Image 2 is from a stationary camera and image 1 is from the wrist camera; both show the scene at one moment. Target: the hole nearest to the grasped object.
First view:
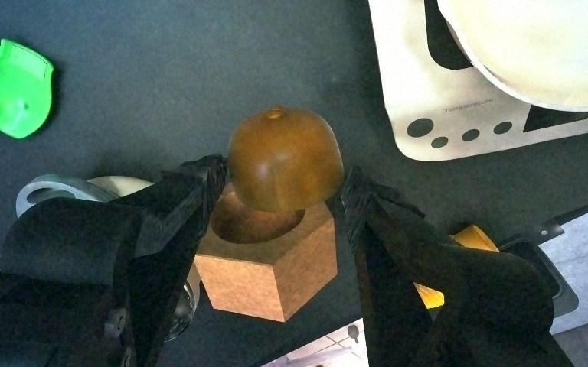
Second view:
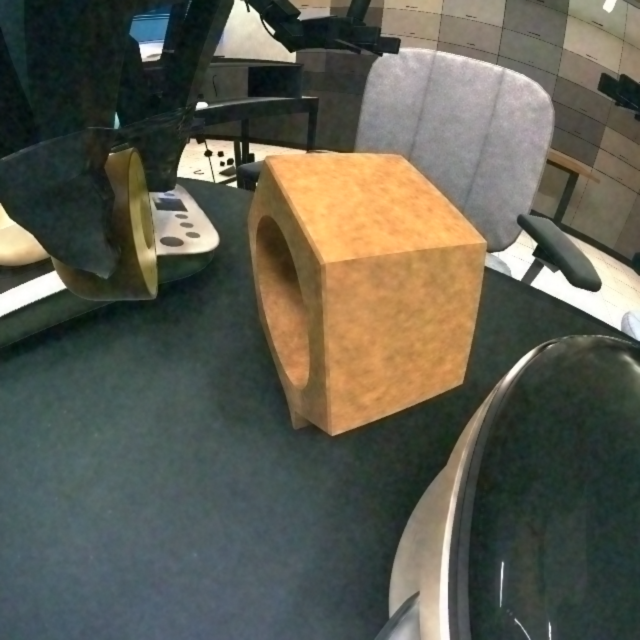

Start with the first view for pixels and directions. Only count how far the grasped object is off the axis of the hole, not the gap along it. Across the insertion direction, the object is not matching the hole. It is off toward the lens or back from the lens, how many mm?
Toward the lens, 26 mm.
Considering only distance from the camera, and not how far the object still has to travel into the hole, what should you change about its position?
Move it farther from the camera
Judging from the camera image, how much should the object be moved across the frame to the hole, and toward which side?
17 mm toward the left
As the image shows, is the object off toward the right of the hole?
Yes
